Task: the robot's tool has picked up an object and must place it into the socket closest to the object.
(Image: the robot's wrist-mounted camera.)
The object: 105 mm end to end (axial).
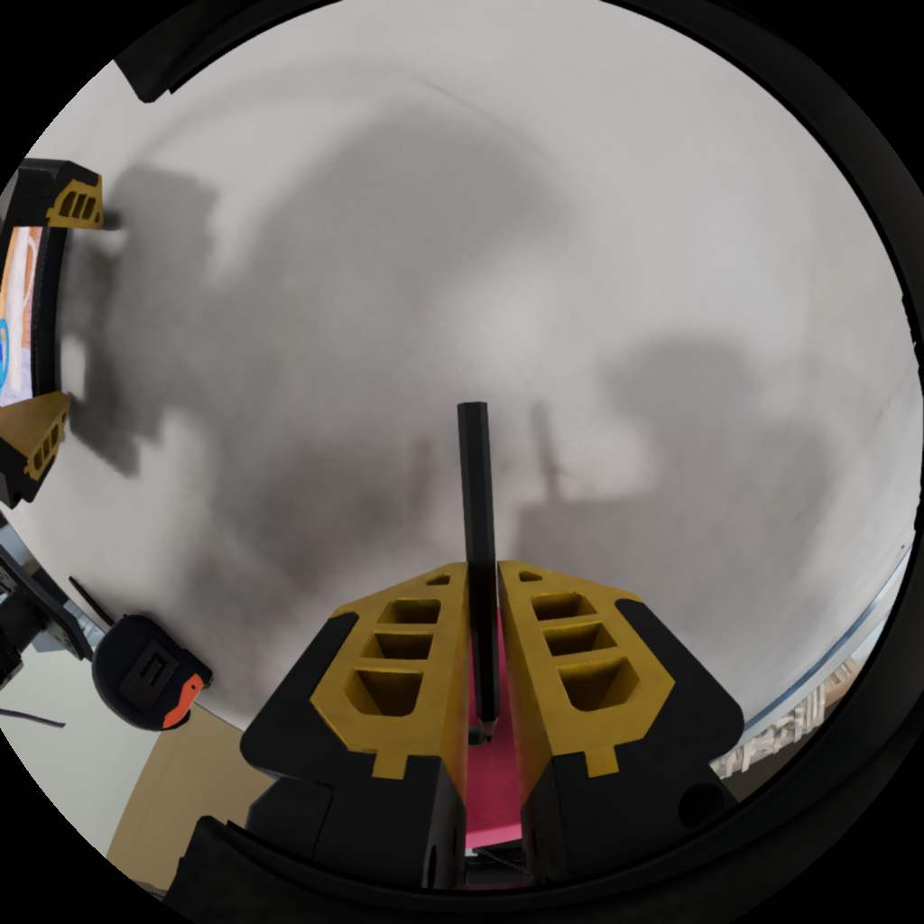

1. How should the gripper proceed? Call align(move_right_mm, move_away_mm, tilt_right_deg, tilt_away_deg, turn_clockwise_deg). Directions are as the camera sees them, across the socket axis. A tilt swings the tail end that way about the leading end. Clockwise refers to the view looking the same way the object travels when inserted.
align(-5.1, 5.8, 8, -18, 0)
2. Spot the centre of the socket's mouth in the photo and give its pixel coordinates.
[475, 735]
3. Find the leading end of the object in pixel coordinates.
[489, 741]
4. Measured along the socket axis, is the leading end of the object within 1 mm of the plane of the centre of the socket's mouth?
no
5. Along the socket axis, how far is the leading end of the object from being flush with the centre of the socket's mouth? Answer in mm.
8.7 mm
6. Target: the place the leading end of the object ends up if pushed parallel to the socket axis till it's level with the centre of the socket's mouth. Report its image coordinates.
[487, 751]
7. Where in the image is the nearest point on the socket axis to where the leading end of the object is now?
[476, 725]
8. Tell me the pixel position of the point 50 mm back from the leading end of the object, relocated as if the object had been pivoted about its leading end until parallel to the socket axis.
[506, 654]
